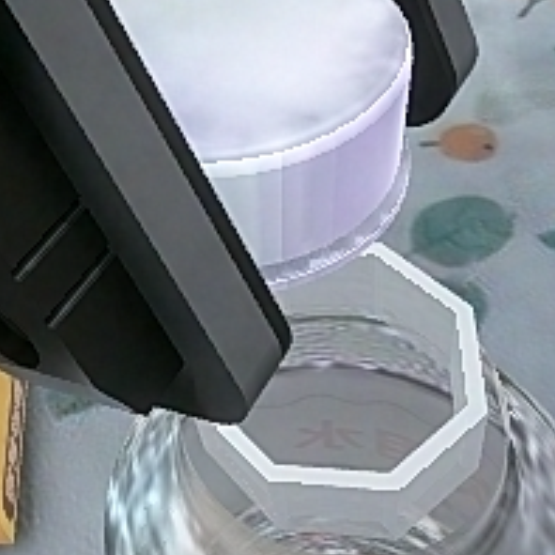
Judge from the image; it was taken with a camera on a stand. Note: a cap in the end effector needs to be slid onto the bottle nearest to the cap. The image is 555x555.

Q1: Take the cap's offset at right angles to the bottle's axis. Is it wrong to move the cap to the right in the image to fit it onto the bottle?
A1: No
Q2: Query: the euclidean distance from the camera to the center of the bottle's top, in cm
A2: 8.4 cm
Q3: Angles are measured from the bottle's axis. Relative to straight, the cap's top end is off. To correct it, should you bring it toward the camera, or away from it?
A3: toward
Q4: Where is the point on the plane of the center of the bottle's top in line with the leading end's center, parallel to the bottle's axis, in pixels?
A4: (235, 244)
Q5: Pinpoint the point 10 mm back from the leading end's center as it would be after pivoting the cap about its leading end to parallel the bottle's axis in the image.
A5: (204, 83)
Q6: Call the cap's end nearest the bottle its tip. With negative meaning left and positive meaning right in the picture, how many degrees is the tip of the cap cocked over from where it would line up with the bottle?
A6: -4°
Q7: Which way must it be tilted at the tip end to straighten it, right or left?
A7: right
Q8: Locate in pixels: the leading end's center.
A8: (219, 163)
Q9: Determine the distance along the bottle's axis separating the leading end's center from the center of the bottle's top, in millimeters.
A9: 12.3 mm
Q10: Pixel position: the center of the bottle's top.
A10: (327, 352)
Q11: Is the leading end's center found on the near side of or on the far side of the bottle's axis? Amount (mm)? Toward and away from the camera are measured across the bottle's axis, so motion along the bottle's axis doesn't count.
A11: far side, 13.0 mm
